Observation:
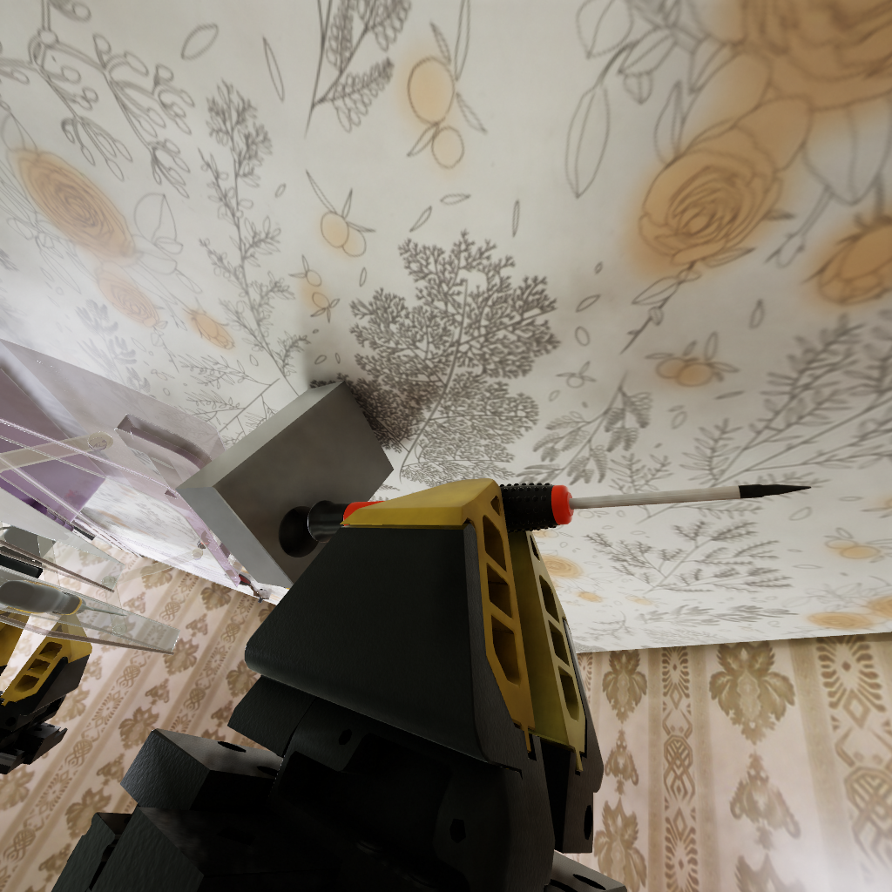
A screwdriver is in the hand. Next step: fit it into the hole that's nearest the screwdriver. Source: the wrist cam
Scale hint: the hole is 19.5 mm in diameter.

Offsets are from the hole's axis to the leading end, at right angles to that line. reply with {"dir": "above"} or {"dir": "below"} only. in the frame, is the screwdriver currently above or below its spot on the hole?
{"dir": "above"}
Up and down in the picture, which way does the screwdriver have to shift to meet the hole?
Down
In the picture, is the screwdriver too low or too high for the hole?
It's too high in the picture.
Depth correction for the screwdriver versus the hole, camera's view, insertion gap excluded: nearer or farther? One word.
nearer
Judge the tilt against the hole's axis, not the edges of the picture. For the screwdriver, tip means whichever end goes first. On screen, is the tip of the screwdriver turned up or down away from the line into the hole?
down
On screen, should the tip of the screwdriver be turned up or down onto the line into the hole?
up
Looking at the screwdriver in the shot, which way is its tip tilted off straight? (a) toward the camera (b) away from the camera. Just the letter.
a
